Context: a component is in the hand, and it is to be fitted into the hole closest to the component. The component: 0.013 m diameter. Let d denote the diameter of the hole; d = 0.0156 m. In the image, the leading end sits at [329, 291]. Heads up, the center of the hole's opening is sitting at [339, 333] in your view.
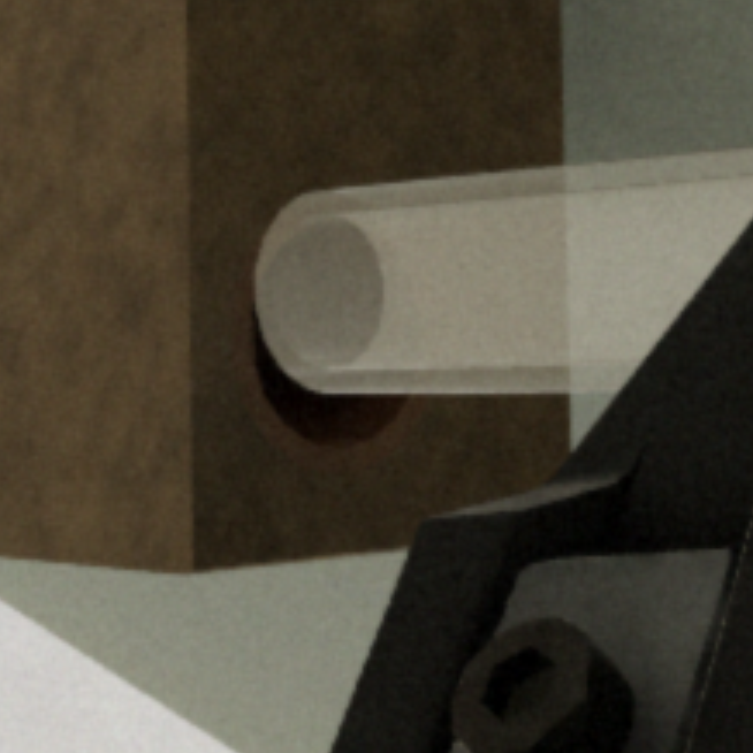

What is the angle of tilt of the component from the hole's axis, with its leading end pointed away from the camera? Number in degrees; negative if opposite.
-3

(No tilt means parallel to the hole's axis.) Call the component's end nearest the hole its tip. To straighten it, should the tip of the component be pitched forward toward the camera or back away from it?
The tip should be pitched back away from the camera.

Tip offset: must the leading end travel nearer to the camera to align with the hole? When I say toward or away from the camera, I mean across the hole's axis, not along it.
no

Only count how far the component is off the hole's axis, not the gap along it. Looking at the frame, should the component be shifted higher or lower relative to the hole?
Lower

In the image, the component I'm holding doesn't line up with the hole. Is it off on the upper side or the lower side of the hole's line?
upper
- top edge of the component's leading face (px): [325, 189]
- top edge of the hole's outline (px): [334, 219]
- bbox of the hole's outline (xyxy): [251, 219, 420, 448]
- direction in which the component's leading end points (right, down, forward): [-0.75, 0.06, 0.66]
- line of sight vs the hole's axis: 42°
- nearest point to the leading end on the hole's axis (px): [412, 330]
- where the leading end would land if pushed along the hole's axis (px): [257, 295]
